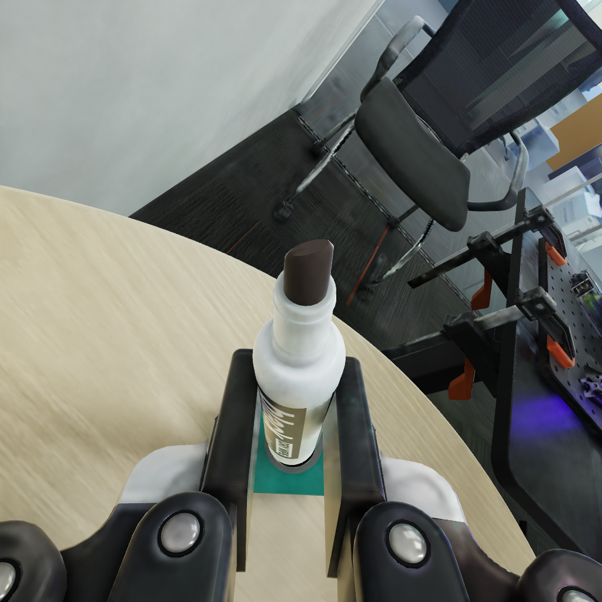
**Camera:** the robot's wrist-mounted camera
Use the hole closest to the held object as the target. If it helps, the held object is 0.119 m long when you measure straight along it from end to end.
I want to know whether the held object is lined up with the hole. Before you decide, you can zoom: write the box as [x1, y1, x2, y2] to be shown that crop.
[230, 400, 330, 500]
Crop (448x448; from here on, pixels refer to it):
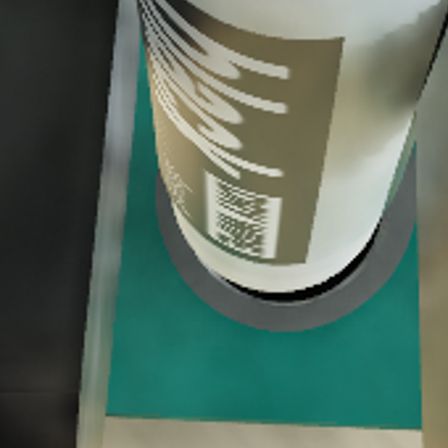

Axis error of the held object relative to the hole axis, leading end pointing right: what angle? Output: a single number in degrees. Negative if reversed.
-1.0
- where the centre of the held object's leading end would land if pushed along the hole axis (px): (278, 185)

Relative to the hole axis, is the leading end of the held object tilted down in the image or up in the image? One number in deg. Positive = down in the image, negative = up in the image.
+6.8

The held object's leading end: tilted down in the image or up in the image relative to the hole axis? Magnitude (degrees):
down, 6.8°
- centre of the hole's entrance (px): (287, 187)
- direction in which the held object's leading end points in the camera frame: [-0.04, 0.50, 0.86]
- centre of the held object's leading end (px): (278, 176)
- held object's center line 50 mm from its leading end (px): (293, 26)
